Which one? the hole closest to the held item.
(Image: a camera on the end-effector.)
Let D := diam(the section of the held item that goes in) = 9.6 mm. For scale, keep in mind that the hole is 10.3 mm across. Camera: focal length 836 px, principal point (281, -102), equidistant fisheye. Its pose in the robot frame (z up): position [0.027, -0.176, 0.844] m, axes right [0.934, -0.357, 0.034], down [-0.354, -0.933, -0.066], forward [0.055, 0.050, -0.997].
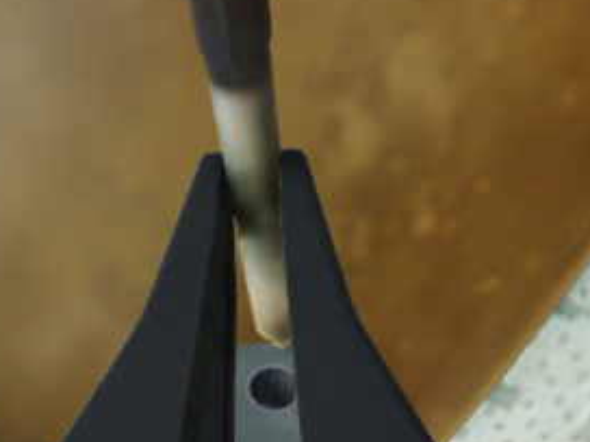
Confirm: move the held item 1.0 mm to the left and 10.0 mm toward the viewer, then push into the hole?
No. Tilt the held item's rear end 6 degrees to the right and 6 degrees away from the viewer, pivoting on its leading end. Then make that move, and push it straight in.
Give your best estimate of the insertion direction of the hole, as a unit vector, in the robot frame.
[-0.32, -0.77, -0.55]
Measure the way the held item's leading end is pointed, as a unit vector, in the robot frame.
[-0.20, -0.76, -0.62]
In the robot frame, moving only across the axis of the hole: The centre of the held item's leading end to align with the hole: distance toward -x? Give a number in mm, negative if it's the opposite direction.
3.8
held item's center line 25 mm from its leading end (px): (274, 295)
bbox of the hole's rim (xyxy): [249, 367, 298, 409]
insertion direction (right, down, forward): [-0.05, 0.87, 0.49]
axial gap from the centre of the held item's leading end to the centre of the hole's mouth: 0.8 mm
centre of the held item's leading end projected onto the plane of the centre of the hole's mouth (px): (282, 349)
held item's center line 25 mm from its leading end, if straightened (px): (289, 285)
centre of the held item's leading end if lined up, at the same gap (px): (274, 386)
